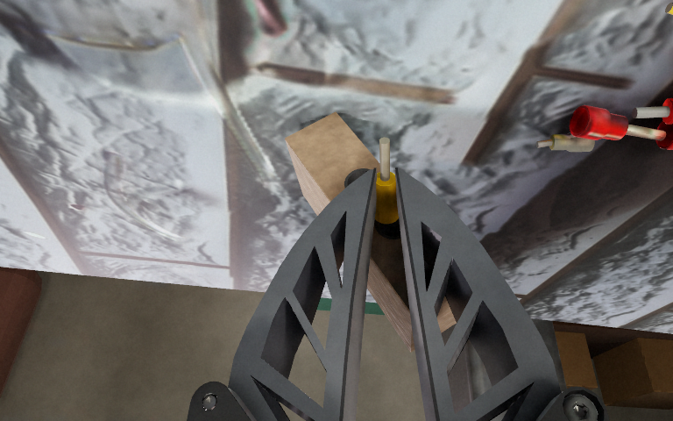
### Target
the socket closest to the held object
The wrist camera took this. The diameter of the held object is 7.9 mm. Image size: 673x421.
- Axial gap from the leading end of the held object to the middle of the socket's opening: 2.3 mm
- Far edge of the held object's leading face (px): (386, 203)
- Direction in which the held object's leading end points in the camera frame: [0.11, 0.66, 0.74]
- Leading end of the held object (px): (386, 213)
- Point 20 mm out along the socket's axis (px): (391, 182)
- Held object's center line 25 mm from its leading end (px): (383, 147)
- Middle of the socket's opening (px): (393, 222)
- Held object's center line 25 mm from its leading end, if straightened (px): (383, 160)
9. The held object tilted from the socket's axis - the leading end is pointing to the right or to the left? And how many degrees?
Left, 1 degree
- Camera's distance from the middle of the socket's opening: 13.7 cm
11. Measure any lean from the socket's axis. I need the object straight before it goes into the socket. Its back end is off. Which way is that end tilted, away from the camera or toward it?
Away from the camera.
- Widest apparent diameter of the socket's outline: 32 px
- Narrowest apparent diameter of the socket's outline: 27 px
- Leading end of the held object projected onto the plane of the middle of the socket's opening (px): (387, 218)
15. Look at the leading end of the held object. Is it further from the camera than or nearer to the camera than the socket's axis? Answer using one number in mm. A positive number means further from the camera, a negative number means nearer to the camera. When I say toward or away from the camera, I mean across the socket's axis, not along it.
+1.6
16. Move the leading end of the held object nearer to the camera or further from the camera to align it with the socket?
Nearer
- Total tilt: 9 degrees
